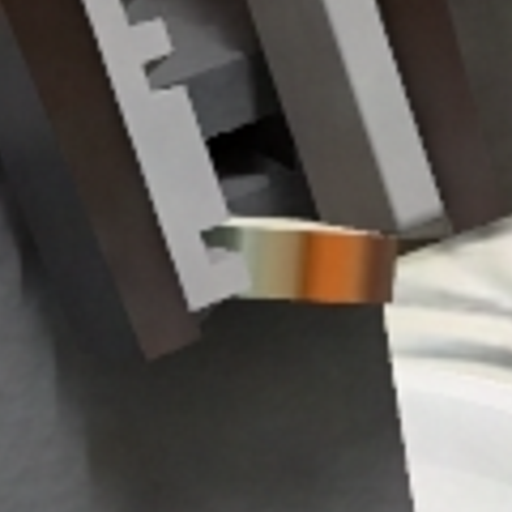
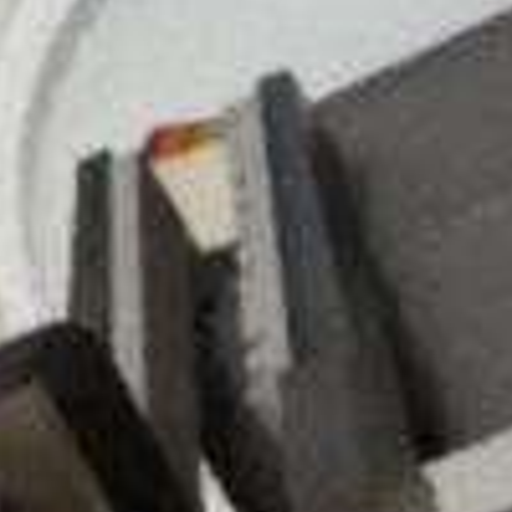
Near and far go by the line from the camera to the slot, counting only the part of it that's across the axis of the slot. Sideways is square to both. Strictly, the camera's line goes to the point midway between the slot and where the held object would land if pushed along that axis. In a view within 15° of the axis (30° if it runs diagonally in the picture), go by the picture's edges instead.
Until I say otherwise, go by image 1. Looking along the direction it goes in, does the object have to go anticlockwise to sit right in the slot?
Yes

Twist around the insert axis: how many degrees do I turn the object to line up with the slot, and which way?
23°, counterclockwise

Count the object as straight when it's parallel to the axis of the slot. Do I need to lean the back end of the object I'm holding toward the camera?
No.

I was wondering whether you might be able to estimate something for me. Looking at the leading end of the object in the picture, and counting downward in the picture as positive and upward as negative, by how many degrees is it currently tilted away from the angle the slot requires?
+8°

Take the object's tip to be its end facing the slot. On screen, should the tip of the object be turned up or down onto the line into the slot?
up

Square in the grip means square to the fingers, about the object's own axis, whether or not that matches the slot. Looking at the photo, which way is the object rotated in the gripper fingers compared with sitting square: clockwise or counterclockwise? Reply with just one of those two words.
clockwise

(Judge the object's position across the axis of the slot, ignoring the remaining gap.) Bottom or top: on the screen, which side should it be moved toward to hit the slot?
top

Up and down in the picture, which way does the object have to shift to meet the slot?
Up

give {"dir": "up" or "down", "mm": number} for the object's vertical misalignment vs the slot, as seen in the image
{"dir": "down", "mm": 3.7}
